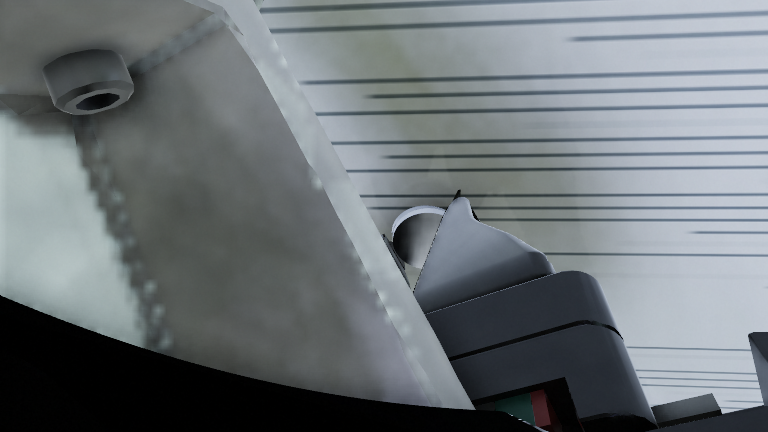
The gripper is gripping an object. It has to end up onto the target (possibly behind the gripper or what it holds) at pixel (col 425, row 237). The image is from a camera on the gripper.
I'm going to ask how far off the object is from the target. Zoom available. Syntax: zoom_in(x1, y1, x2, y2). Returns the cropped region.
zoom_in(380, 170, 530, 320)
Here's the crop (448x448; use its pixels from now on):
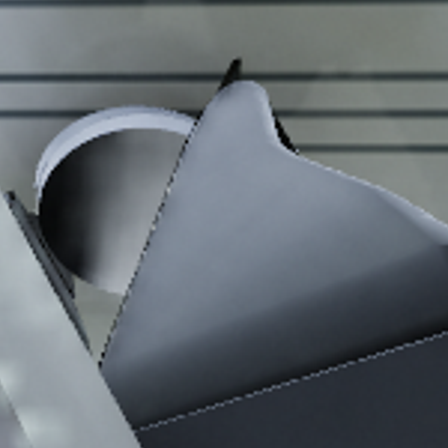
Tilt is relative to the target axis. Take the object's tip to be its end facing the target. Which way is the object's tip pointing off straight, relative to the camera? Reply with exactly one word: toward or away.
away
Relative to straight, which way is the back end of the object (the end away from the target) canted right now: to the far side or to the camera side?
Camera side
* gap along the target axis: 2.0 mm
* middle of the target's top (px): [137, 201]
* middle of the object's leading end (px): [143, 195]
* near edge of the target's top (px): [138, 119]
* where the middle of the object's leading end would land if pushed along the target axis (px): [143, 182]
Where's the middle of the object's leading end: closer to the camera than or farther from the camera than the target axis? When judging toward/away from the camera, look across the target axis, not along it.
closer
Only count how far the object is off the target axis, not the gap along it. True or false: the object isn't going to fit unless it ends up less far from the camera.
False
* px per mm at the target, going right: 10.3
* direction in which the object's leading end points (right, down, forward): [0.07, -0.56, 0.83]
